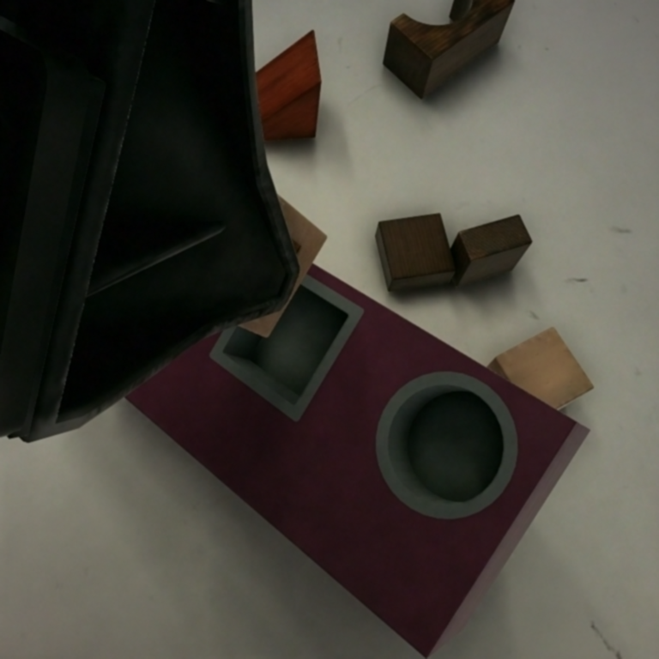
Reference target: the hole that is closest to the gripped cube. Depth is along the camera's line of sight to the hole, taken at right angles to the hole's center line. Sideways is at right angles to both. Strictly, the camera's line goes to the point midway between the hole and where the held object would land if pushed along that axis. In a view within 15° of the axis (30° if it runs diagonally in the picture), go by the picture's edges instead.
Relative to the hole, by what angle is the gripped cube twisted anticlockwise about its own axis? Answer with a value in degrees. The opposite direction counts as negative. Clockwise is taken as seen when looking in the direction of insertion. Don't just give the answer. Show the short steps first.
Across its leading end, its midline runs from (226, 311) to (285, 213)
Matched to the hole, that would run from (225, 311) to (286, 213)
So it's rolled about 1° anticlockwise
Answer: 1

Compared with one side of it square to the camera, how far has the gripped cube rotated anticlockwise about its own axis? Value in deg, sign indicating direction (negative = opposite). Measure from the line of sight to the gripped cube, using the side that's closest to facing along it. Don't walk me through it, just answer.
1

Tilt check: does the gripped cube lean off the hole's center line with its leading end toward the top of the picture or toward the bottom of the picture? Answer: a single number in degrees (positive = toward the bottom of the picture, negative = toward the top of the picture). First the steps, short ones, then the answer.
Leading end at (255, 262)
10 mm back along its center line: (236, 250)
If it were straight, that would be at (235, 251)
The difference has a component of 1.8 px toward the top of the picture
At about 4.02 px/mm, that's 1.8 / 4.02 = 0.4 mm
Its tail end leans asin(0.4 / 10) = 2° that way, so its leading end points toward the bottom of the picture
Answer: 2

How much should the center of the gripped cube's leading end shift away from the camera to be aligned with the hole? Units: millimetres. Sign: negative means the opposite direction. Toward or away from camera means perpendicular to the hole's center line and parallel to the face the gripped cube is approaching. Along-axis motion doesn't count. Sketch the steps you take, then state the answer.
Leading end at (255, 262), hole at (283, 334)
Gap along the axis ≈ 29.6 mm
Pushed straight in, it lands at (307, 288)
Its miss has a component of 4.2 px nearer to the camera
Scale that way ≈ 2.88 px/mm
Offset = 4.2 / 2.88 = 1.5 mm
Answer: 1.5

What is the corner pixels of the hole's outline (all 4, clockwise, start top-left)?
(272, 266), (349, 314), (294, 406), (221, 352)

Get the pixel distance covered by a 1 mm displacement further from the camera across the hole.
2.9

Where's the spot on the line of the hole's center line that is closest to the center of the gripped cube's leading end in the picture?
(228, 314)
